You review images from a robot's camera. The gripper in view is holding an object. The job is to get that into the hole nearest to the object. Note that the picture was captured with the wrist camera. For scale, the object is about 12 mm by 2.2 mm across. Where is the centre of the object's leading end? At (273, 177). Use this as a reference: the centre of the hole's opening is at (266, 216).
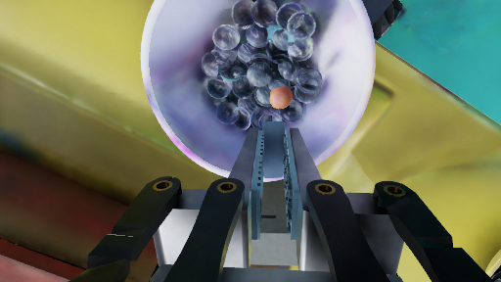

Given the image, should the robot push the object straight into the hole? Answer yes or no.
No. Turn the object 6.1° clockwise, as seen from its tail end. Move the object 3.3 mm left and 7.0 mm away from the camera. Then guide it straight in.
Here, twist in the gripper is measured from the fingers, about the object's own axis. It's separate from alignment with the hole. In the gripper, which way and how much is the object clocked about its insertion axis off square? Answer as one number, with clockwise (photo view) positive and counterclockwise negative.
-8.3°
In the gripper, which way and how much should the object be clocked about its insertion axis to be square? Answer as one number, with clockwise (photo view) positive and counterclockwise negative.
8.3°
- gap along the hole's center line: 34.5 mm
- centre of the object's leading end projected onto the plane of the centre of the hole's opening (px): (271, 224)
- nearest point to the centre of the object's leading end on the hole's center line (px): (267, 171)
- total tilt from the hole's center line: 1.1°
